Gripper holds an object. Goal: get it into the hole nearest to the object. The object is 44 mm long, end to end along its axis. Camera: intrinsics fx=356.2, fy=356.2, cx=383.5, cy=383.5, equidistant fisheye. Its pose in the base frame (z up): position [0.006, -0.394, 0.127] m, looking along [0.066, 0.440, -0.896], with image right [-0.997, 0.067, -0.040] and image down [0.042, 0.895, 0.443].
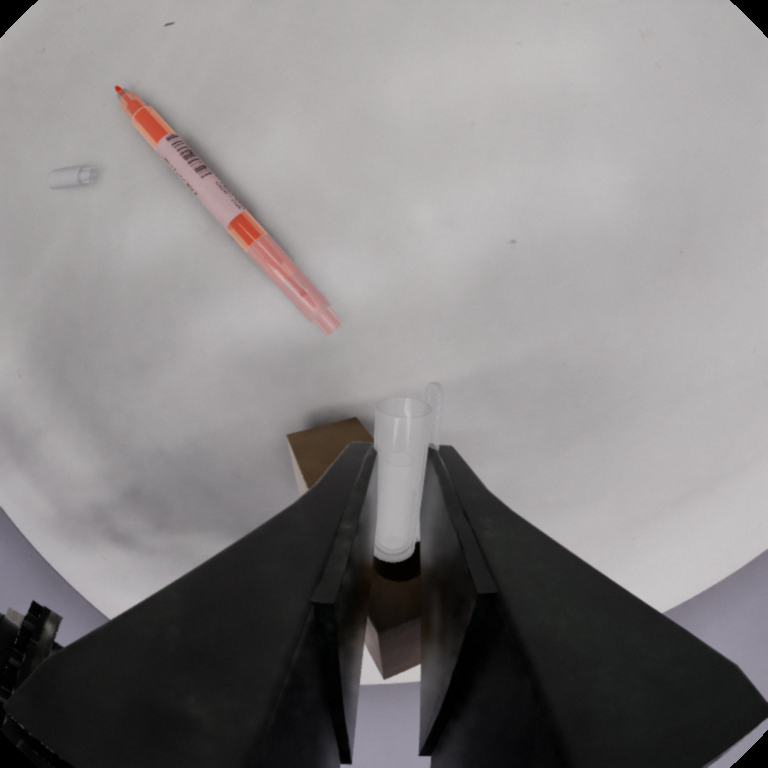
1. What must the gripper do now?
Tilt the object's tail end 5 degrees left and 8 degrees toward the camera, pivoting on its leading end. Move the object 2.1 mm right and 2.3 mm toward the camera. Then push it straight in.
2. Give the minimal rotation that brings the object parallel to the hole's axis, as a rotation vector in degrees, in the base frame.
[-8, 0, 5]
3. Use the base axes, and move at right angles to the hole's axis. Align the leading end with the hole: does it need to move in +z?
Yes
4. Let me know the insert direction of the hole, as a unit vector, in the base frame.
[0.03, 1.00, 0.00]
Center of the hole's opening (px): [406, 555]
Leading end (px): [398, 545]
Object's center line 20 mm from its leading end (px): [404, 483]
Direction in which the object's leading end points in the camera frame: [-0.05, 0.95, 0.31]
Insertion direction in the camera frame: [0.03, 0.90, 0.44]
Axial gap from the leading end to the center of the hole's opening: 1.6 mm
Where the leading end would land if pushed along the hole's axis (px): [398, 548]
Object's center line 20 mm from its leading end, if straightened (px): [397, 491]
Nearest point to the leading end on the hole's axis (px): [406, 551]
